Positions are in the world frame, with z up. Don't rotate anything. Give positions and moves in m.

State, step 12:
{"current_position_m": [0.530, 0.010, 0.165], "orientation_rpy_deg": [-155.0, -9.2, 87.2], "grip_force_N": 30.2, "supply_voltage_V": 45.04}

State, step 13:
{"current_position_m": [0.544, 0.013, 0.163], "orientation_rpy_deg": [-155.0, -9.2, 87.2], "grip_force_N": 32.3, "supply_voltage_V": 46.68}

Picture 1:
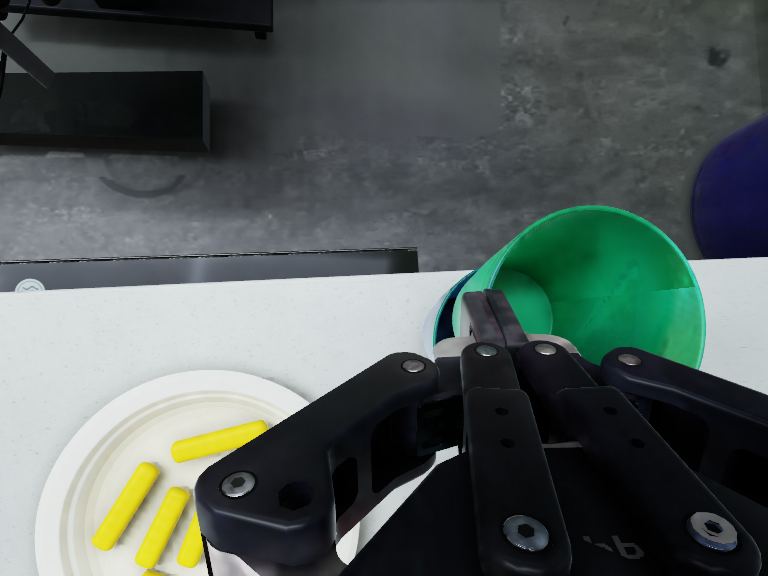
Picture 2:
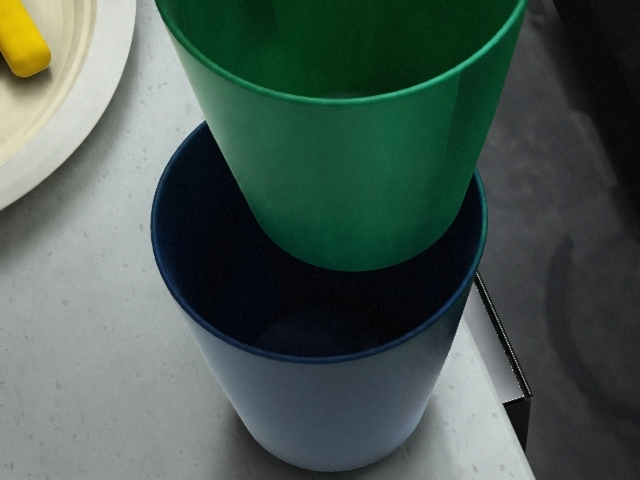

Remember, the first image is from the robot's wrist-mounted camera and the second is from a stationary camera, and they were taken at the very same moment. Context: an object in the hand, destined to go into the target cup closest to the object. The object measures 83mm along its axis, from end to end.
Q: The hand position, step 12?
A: [0.530, 0.010, 0.165]
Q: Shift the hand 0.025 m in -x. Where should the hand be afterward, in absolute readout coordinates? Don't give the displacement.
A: [0.519, 0.013, 0.163]
